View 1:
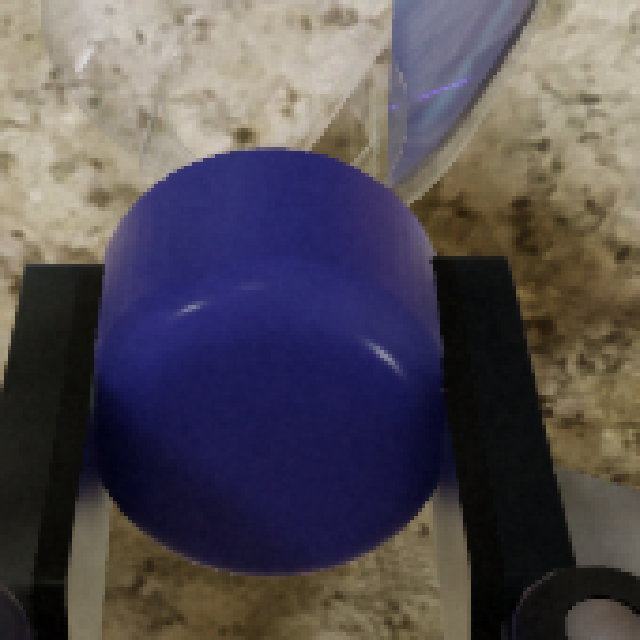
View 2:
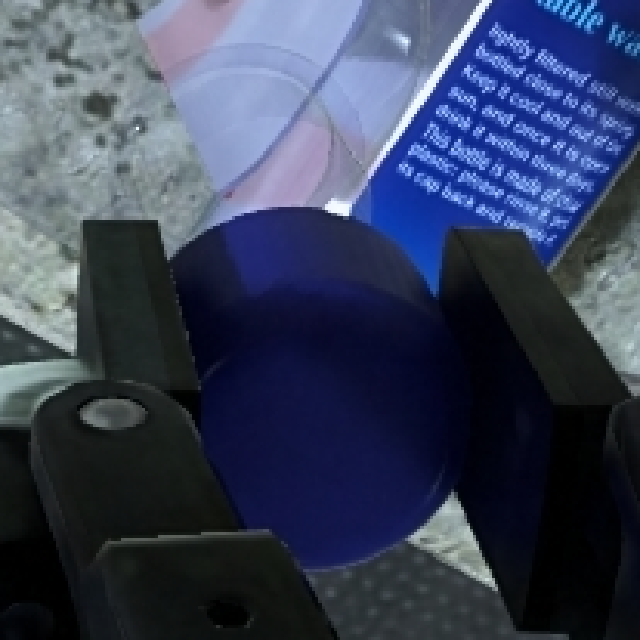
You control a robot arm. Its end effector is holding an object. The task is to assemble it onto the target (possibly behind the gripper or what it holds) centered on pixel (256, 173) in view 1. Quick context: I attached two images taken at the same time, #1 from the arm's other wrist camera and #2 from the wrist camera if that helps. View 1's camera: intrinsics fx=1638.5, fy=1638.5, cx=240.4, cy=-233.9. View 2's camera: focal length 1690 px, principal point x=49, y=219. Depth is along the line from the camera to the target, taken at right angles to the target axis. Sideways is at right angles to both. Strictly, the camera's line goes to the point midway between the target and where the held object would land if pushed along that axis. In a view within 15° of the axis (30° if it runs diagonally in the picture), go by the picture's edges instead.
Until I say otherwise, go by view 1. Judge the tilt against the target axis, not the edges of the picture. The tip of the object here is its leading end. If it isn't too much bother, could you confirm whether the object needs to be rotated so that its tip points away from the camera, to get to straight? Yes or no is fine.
Yes
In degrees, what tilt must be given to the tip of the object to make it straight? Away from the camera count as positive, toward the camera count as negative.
+1.7°
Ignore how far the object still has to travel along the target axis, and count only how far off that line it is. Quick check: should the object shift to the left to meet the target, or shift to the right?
It should shift to the left.
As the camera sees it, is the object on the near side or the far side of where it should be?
the near side
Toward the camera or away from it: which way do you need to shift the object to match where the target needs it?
Away
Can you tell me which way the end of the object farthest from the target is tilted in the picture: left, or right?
Right
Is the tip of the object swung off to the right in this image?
No.
